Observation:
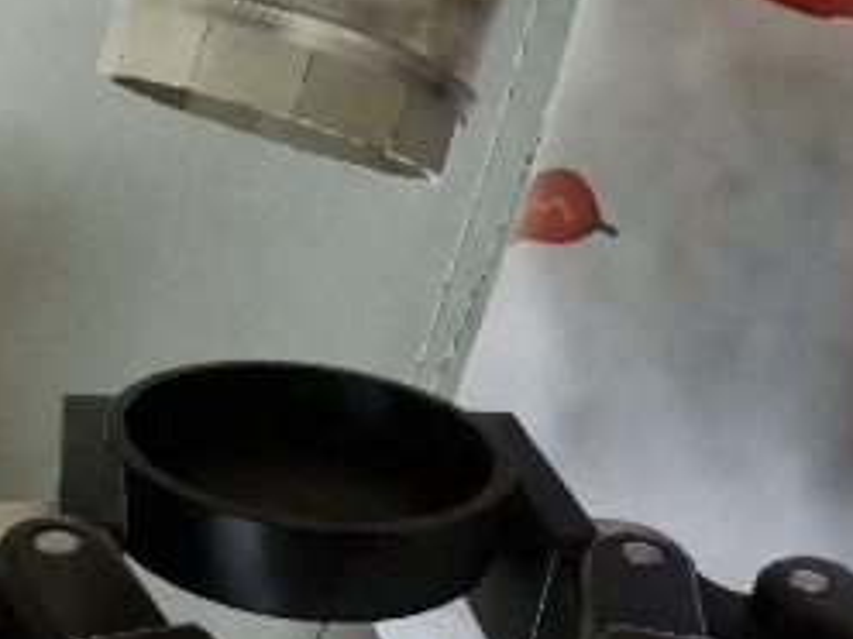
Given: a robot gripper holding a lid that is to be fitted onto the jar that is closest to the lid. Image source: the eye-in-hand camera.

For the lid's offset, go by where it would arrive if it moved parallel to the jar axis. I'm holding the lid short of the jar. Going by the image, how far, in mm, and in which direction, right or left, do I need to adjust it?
15.8 mm, left
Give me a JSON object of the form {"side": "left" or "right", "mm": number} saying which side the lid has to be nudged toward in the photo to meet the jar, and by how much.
{"side": "left", "mm": 15.8}
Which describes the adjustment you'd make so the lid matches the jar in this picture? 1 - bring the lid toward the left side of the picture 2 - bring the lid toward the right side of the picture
1
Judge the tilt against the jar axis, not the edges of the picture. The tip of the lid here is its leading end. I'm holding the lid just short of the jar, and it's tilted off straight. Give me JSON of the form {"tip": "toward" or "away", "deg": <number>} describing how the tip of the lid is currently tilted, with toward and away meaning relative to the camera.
{"tip": "toward", "deg": 15}
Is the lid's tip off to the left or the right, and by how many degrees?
The left, 10°
